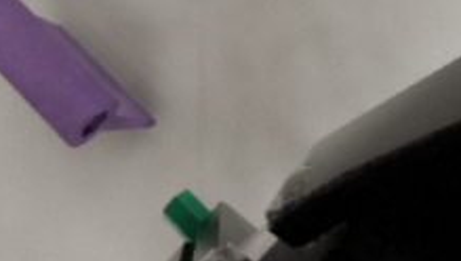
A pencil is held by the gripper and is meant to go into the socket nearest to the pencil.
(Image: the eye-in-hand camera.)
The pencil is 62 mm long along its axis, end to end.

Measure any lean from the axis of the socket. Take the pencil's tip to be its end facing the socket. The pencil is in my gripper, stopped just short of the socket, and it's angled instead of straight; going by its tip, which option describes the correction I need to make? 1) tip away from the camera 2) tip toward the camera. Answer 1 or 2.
2
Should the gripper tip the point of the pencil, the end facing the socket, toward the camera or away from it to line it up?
Toward the camera
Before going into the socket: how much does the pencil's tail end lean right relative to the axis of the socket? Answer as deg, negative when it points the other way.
0
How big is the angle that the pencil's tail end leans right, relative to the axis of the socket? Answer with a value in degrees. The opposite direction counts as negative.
0
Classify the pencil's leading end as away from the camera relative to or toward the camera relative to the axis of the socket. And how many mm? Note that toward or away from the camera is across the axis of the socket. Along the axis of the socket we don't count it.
8.0 mm toward
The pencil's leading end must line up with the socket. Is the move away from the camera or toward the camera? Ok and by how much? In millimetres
8.0 mm away
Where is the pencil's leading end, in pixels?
(174, 202)
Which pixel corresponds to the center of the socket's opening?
(95, 123)
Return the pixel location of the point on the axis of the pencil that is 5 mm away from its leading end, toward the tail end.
(190, 218)
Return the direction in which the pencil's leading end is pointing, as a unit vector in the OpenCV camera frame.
[-0.69, -0.65, 0.31]
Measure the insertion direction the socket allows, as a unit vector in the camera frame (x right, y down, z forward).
[-0.70, -0.69, 0.19]
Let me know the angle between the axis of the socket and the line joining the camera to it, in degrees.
73
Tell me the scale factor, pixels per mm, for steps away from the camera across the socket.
1.2
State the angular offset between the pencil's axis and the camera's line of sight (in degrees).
77
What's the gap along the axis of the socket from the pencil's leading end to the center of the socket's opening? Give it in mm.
27.2 mm
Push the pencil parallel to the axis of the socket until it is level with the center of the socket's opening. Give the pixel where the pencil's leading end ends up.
(89, 114)
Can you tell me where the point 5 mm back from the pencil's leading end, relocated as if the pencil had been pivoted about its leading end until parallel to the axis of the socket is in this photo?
(190, 219)
